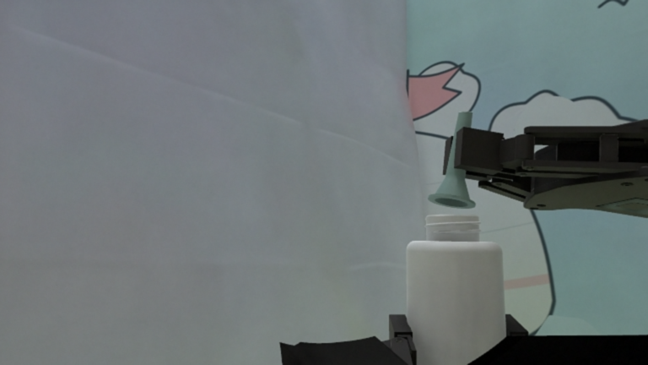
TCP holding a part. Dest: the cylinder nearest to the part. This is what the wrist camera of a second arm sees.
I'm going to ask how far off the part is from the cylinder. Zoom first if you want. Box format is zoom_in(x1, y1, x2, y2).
zoom_in(340, 90, 540, 290)
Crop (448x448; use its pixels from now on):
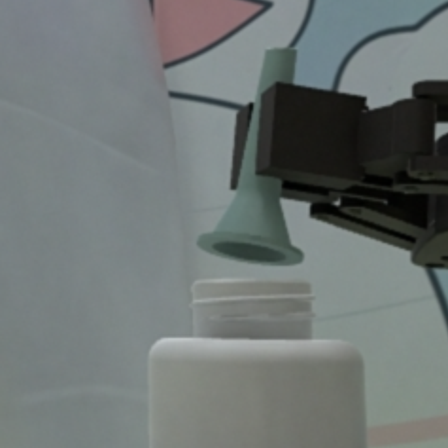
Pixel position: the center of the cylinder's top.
[250, 280]
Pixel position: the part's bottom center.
[248, 252]
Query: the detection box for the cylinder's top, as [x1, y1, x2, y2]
[192, 277, 311, 283]
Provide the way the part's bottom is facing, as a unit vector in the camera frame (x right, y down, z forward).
[-0.22, 0.95, -0.21]
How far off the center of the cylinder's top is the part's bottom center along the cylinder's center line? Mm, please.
5.9 mm
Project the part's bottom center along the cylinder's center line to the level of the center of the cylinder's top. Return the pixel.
[250, 280]
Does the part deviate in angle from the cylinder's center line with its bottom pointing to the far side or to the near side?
near side
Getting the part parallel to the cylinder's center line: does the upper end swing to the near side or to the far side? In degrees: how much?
8° to the near side
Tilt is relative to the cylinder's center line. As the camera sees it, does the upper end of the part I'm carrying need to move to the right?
No
